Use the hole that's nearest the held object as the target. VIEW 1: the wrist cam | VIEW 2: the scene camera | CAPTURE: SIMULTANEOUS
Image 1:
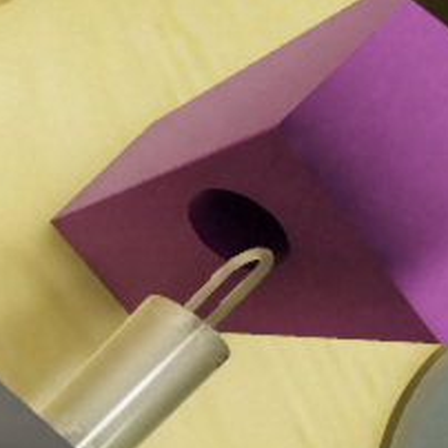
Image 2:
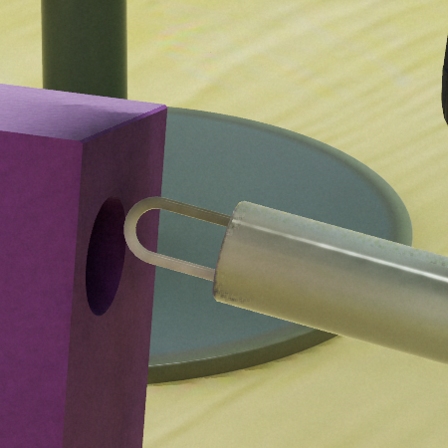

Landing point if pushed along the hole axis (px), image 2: (115, 220)
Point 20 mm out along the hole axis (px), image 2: (217, 271)
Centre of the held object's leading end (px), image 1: (263, 249)
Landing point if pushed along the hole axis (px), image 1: (270, 243)
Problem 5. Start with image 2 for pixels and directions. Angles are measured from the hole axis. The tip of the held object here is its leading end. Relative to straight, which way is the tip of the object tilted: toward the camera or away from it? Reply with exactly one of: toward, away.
toward
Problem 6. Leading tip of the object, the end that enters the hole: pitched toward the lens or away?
Toward the lens
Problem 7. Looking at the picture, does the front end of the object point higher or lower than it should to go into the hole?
higher
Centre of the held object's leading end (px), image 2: (124, 221)
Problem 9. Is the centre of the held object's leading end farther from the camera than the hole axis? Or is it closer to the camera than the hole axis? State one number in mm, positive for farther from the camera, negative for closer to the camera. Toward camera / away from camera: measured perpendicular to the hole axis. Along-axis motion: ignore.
3
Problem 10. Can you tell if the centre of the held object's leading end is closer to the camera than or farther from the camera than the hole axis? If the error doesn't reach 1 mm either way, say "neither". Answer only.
Farther
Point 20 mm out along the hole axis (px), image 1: (161, 303)
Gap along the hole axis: 2 mm
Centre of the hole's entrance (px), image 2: (106, 255)
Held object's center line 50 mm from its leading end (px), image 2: (404, 298)
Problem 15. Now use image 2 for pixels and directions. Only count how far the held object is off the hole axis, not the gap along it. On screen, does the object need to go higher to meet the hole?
No
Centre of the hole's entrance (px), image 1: (235, 231)
